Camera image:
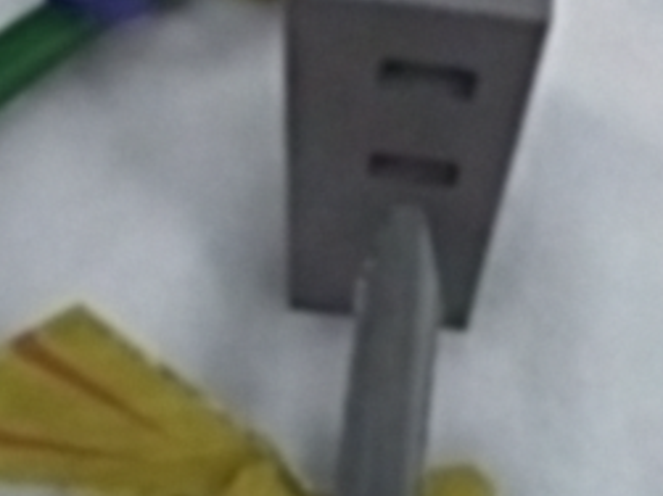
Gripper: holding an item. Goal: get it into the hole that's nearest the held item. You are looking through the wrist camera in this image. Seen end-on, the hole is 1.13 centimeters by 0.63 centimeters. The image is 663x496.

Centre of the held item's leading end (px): (410, 212)
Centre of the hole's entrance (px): (413, 170)
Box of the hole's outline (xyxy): [367, 151, 460, 189]
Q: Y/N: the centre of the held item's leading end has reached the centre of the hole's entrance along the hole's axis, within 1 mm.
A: No
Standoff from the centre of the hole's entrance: 4.1 mm
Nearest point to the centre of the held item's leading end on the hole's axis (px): (410, 196)
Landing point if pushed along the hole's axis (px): (413, 187)
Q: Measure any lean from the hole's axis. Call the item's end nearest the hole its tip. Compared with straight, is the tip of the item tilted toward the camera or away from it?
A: The tip is tilted 3° away from the camera.
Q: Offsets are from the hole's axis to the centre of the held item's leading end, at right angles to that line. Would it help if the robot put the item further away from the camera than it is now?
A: No
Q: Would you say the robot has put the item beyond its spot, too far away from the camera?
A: Yes
